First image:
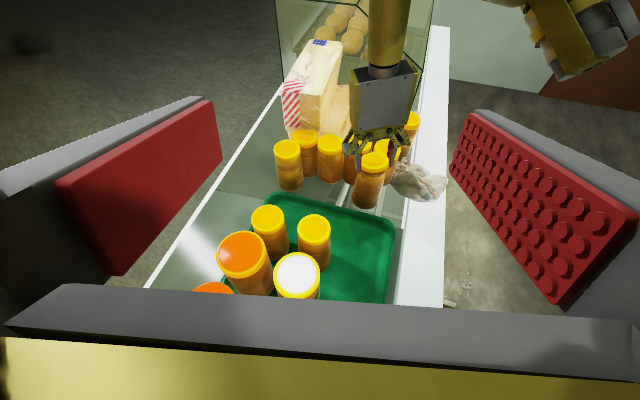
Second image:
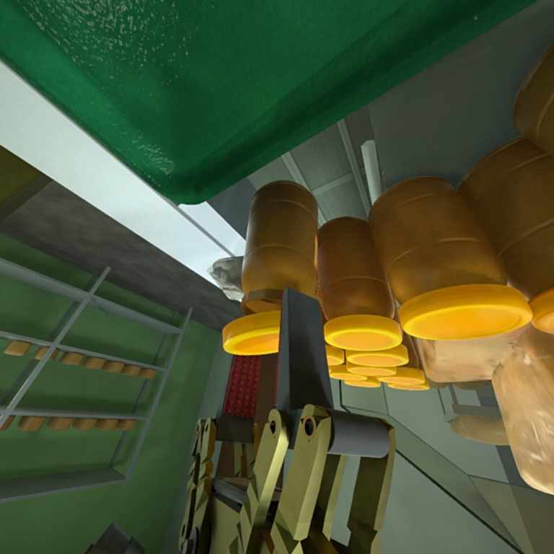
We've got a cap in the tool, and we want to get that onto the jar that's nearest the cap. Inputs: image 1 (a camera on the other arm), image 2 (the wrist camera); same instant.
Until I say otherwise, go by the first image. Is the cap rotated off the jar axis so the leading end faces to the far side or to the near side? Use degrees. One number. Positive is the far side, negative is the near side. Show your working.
If it were straight, the cap would be seen about 45° from end-on
It's seen about 55° from end-on
Its tail end leans 55 - 45 = 10° to the far side, so its leading end points to the near side
Final answer: -10
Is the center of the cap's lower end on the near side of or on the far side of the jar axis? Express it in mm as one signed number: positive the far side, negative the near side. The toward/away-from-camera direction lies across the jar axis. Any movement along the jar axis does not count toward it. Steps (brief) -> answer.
The first image: leading end at [374, 164], jar at [373, 166]
The second image: leading end at [267, 328], jar at [275, 314]
Let g be the gap along the axis, d the offset away from the first image's camera, and s the offset to the right in the first image
s ≈ 0.1 mm
In the first image it looks 4.0 mm out along the axis: 0.7 g + 0.71 d = 4.0
In the second image it looks 9.7 mm out along the axis: 0.93 g + 0.31 d + 0.22 s = 9.7
Solving: g = 12.7 mm, d = -6.9 mm
Final answer: -6.9
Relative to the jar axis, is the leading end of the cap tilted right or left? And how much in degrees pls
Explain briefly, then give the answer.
Leading end at [374, 164]
10 mm back along its center line: [374, 160]
If it were straight, that would be at [374, 160]
The difference has a component of 1.0 px left
At about 0.5 px/mm, that's 1.0 / 0.5 = 2.0 mm
Its tail end leans asin(2.0 / 10) = 12° that way, so its leading end points right
Final answer: Right, 12 degrees
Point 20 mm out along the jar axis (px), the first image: [375, 159]
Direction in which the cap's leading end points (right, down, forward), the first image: [0.13, 0.74, 0.66]
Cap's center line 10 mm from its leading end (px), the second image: [269, 343]
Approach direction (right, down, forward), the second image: [0.12, -0.83, 0.54]
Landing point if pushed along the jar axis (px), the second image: [270, 310]
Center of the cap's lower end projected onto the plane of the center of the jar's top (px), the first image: [372, 168]
